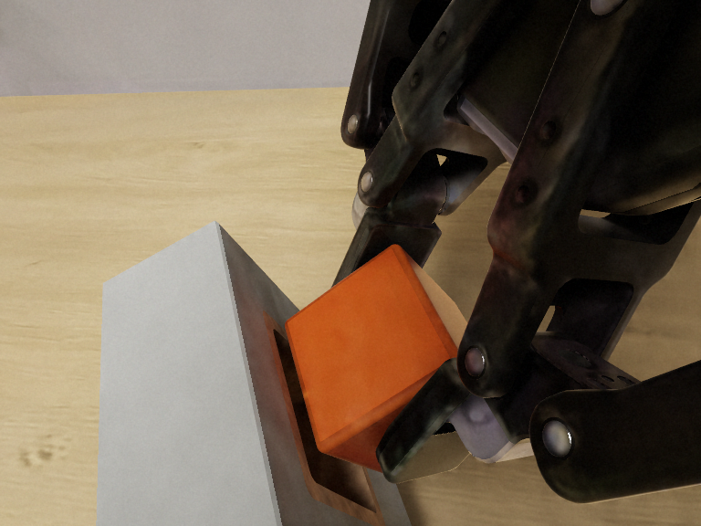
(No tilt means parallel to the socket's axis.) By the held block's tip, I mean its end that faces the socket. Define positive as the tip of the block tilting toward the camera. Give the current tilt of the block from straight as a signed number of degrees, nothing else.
-10
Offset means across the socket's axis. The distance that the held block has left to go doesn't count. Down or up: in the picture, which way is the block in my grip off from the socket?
up
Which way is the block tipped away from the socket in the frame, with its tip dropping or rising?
dropping
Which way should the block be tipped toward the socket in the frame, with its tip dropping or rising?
rising
